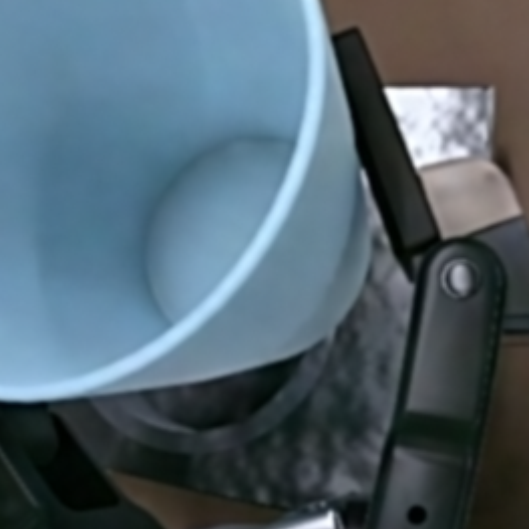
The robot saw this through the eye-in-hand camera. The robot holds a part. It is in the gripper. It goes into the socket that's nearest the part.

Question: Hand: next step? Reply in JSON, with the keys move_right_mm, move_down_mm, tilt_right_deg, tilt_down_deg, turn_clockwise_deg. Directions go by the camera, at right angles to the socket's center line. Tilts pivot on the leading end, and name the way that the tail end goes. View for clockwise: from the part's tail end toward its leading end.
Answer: {"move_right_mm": -19.6, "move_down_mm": 10.6, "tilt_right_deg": 0, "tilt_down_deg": -3, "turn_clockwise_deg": 0}
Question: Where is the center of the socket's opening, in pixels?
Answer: (191, 307)
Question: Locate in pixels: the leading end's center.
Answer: (252, 246)
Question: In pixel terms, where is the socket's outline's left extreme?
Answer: (82, 312)
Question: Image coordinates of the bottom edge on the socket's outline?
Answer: (189, 433)
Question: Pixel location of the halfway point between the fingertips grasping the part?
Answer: (147, 108)
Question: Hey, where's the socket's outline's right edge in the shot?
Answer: (315, 298)
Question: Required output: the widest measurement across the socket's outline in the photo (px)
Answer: 246 px
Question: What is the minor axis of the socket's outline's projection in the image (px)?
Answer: 226 px
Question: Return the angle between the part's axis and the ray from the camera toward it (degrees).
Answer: 23 degrees
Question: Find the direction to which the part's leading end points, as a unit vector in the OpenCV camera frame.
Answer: [0.34, 0.35, 0.87]
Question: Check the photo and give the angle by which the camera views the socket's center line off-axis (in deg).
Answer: 26 degrees
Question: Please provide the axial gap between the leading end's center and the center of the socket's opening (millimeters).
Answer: 11.1 mm
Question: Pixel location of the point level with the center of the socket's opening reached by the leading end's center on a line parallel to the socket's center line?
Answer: (267, 258)
